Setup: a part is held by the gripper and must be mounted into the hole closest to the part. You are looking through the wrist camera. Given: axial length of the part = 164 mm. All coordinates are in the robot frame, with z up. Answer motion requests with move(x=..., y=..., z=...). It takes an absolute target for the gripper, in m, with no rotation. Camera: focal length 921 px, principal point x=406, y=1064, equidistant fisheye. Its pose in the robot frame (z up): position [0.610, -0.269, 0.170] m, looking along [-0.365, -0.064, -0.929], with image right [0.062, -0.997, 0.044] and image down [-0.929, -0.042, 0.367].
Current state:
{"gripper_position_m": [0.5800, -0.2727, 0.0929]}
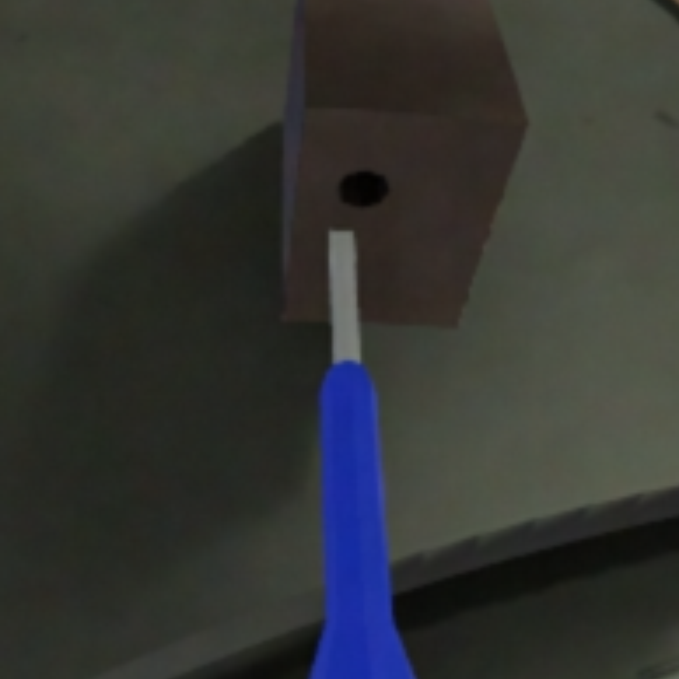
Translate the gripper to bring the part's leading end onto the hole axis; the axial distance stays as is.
move(x=0.5811, y=-0.2756, z=0.0948)
